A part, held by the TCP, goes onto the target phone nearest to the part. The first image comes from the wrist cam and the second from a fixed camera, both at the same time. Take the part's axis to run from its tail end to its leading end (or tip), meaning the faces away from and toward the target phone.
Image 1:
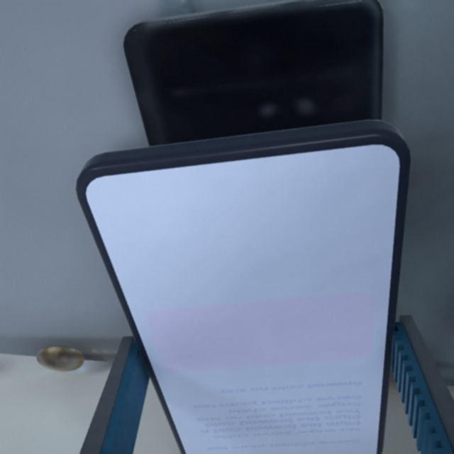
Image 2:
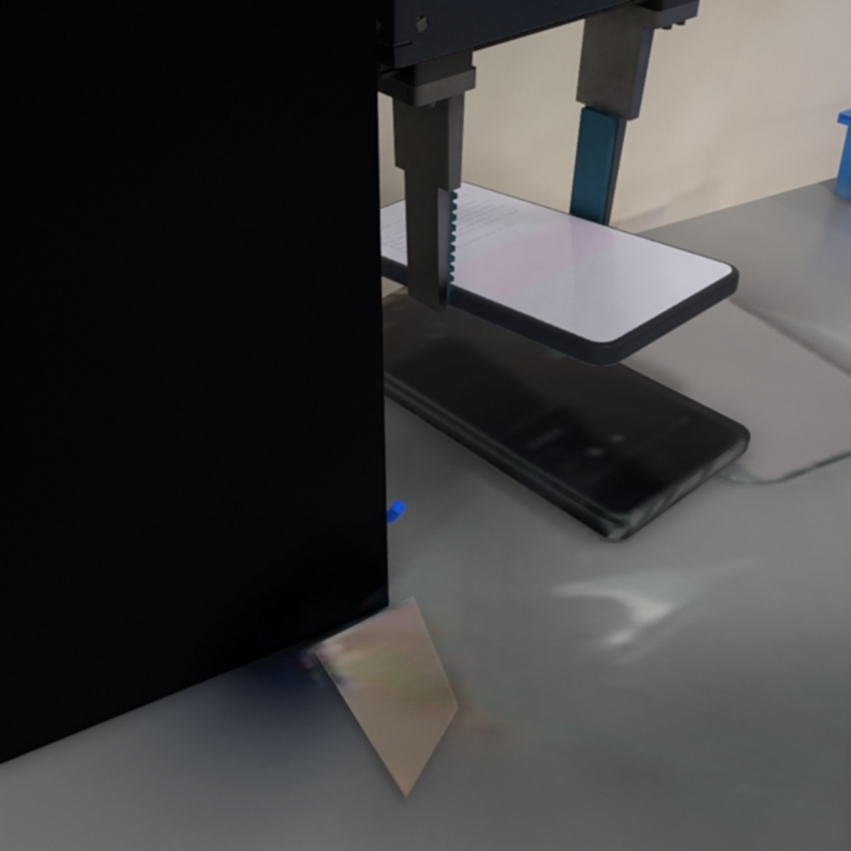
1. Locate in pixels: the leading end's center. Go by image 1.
[264, 336]
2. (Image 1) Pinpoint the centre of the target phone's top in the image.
[276, 242]
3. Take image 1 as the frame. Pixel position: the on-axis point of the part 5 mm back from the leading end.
[264, 348]
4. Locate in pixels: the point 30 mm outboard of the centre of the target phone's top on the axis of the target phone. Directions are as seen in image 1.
[280, 291]
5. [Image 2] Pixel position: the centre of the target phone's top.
[513, 374]
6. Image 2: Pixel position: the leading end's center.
[517, 267]
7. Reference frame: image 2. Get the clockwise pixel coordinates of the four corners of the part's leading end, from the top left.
[315, 249], [456, 193], [747, 287], [604, 373]
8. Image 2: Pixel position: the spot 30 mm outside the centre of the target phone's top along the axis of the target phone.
[518, 310]
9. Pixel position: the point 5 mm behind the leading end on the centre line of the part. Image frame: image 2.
[517, 255]
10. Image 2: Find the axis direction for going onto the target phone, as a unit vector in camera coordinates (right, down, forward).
[0.00, 0.80, 0.60]
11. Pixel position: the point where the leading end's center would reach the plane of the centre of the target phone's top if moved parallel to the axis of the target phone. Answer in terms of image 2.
[511, 360]
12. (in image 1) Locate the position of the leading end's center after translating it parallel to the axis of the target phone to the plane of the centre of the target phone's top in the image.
[261, 259]
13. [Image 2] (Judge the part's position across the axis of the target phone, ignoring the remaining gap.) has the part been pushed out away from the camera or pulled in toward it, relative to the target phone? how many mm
pushed out away from the camera, 10 mm
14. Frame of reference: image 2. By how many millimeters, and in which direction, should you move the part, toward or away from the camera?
10 mm toward the camera
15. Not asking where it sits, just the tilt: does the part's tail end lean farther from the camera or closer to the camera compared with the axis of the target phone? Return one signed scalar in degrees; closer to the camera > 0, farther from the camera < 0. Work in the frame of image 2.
-3
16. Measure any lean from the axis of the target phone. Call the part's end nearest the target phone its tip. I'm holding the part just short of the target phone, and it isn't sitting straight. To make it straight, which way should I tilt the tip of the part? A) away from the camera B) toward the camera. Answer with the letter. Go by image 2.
A
